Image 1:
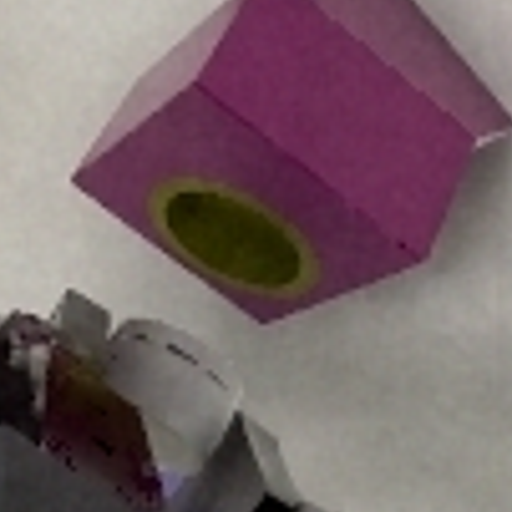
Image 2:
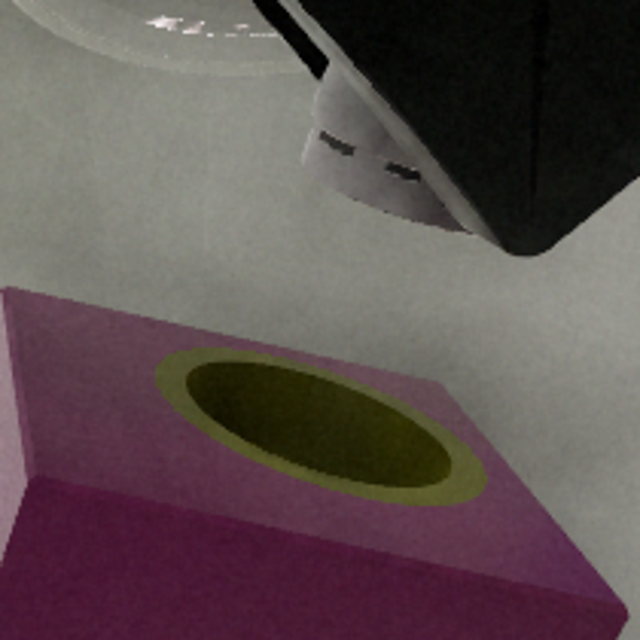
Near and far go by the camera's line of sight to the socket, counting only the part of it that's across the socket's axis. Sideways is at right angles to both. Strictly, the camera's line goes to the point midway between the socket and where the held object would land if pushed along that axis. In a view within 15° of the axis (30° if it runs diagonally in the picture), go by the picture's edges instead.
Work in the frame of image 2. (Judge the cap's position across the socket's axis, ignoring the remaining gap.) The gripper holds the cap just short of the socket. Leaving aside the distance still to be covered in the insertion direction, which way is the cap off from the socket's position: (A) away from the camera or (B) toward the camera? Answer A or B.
A

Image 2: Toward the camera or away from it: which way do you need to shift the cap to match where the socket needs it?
Toward

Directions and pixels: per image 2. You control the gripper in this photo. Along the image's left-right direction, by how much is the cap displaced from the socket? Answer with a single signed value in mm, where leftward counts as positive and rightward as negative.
-1 mm

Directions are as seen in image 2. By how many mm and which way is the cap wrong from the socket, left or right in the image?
1 mm right

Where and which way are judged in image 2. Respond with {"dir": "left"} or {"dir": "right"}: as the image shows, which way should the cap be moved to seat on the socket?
{"dir": "left"}
